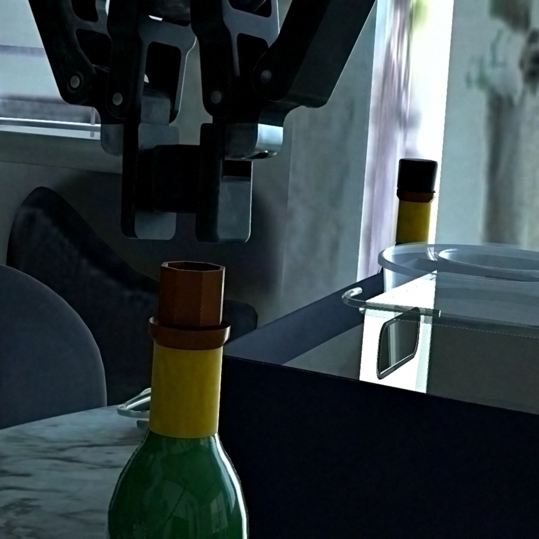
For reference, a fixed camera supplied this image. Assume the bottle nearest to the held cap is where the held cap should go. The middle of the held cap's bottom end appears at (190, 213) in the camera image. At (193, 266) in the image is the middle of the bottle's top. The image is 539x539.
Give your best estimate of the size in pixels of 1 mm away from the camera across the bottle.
0.5
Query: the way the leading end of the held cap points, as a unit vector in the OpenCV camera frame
[-0.04, 1.00, 0.02]
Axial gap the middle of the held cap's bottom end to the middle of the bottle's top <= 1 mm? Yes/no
No
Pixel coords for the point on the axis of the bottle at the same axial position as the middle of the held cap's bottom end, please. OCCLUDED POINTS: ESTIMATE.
(196, 212)
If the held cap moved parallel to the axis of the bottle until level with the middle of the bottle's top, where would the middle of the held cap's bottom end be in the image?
(187, 267)
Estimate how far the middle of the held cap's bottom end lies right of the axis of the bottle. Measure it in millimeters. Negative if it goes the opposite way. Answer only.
-1.9
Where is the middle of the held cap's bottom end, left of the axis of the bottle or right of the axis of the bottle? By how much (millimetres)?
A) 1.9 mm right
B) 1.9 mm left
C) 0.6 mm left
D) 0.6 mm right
B
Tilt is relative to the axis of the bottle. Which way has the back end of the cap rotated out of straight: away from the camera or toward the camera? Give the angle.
Away from the camera, 7°
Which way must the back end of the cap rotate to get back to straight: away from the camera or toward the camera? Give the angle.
Toward the camera, 7°
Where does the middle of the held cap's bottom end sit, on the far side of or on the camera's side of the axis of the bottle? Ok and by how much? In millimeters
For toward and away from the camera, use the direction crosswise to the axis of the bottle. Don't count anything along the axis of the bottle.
Camera's side, 2.6 mm
